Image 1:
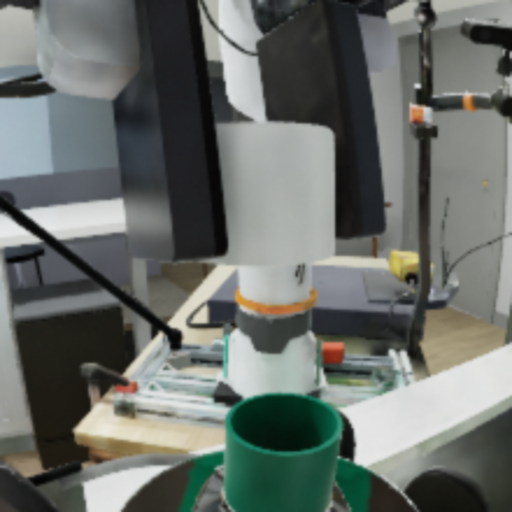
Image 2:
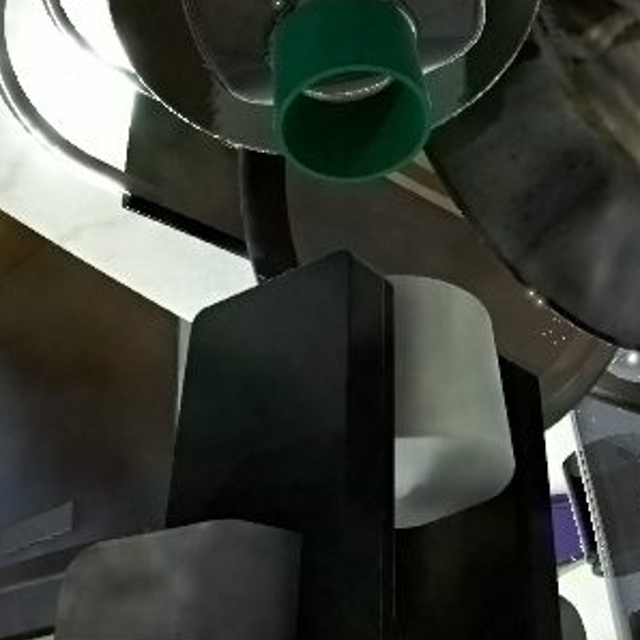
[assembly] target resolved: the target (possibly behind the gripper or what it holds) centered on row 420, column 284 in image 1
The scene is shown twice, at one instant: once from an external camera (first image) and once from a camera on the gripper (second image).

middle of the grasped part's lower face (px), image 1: [256, 251]
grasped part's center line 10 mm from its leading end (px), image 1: [255, 184]
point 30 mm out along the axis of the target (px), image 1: [290, 244]
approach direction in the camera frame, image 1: [0.06, 0.96, 0.29]
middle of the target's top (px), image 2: [354, 127]
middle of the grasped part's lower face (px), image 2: [384, 339]
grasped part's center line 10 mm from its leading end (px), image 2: [392, 418]
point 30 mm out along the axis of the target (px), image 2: [383, 322]
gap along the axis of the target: 28.8 mm
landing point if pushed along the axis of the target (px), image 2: [357, 155]
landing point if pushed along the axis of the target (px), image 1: [254, 418]
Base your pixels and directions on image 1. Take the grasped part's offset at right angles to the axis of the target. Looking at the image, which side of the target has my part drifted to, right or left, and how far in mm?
Left, 5.1 mm
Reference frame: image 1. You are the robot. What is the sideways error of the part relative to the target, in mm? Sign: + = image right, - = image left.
-5.1 mm
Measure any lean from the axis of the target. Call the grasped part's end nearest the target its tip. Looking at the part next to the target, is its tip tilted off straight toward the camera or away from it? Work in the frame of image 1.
Its tip is tilted off toward the camera.
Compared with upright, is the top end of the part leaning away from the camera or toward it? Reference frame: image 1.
away
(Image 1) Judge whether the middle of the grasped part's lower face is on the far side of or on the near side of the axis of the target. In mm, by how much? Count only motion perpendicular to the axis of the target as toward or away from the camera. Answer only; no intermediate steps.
far side, 0.3 mm
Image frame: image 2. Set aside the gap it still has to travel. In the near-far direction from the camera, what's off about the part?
It's too far from the camera.
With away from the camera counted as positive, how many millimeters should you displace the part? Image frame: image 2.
-5.1 mm
